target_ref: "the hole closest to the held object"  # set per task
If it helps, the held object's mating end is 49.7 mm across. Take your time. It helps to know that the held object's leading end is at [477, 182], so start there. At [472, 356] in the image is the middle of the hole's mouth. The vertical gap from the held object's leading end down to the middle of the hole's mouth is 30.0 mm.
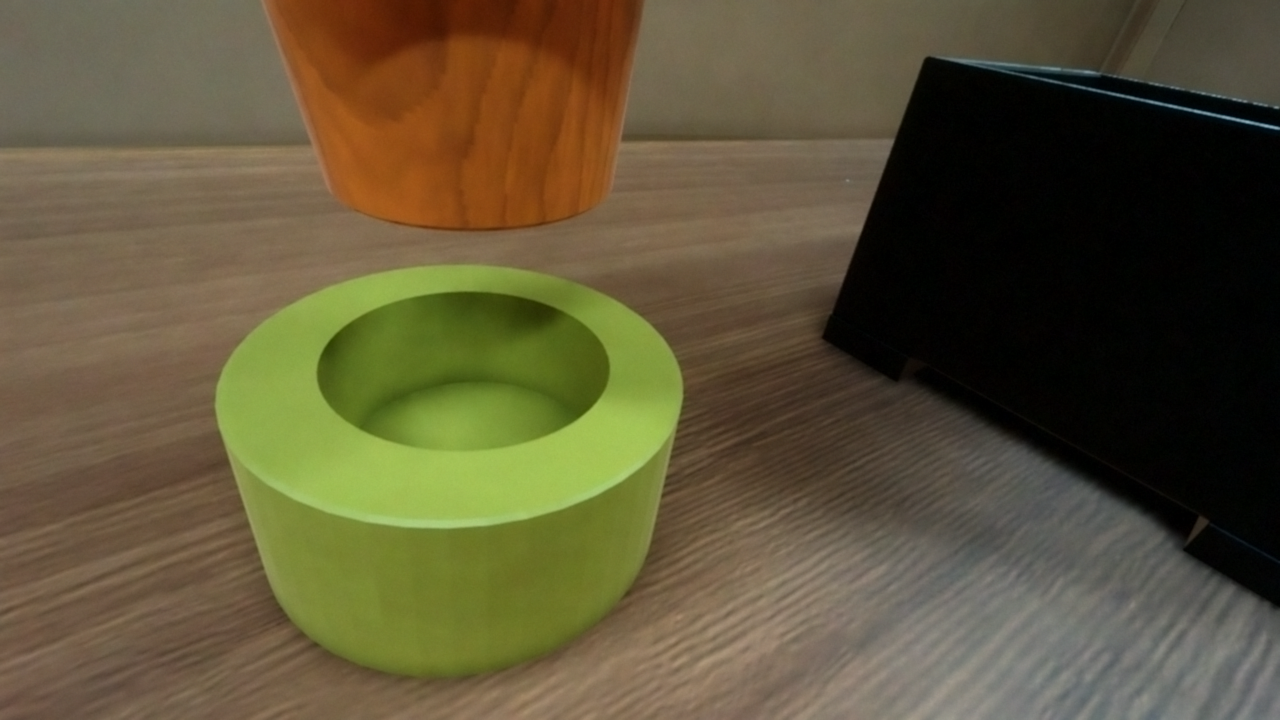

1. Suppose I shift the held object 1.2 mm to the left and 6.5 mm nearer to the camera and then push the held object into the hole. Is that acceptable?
Not yet. Swing the held object's back end 4° to the right, pivoting on its bottom. Then make that move, and slide it straight in.
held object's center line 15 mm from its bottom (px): [470, 82]
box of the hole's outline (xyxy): [316, 291, 609, 451]
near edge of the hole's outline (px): [472, 450]
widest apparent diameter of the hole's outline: 293 px
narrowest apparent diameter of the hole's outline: 159 px
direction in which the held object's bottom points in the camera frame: [-0.08, 0.83, 0.56]
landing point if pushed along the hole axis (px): [478, 337]
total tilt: 4°
